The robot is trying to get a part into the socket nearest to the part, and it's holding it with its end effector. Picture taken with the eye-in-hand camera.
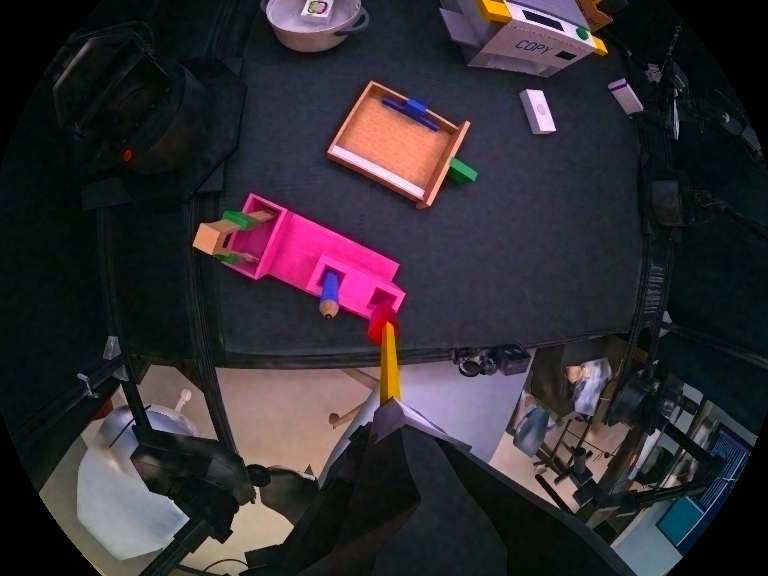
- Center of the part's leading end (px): (383, 312)
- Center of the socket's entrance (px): (381, 302)
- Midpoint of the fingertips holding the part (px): (388, 415)
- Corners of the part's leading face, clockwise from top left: (382, 300), (395, 310), (384, 323), (371, 313)
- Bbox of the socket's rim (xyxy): [365, 286, 397, 317]
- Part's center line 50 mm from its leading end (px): (383, 329)
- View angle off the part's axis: 14°
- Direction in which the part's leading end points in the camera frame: [0.00, -0.15, 0.99]
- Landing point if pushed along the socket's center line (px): (381, 308)
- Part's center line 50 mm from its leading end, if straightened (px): (396, 331)

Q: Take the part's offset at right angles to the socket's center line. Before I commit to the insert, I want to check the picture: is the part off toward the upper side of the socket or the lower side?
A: It's off toward the lower side in the picture.

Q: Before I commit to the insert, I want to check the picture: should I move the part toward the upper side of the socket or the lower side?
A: Move it toward the upper side in the picture.

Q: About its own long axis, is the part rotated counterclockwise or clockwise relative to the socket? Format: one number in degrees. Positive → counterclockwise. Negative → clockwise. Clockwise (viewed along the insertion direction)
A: -11

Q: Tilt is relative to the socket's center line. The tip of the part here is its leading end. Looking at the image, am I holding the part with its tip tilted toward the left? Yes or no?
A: No

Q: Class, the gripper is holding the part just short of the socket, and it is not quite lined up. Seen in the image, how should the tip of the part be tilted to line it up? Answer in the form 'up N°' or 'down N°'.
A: up 2°

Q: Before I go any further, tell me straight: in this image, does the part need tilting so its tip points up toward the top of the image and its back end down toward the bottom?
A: Yes
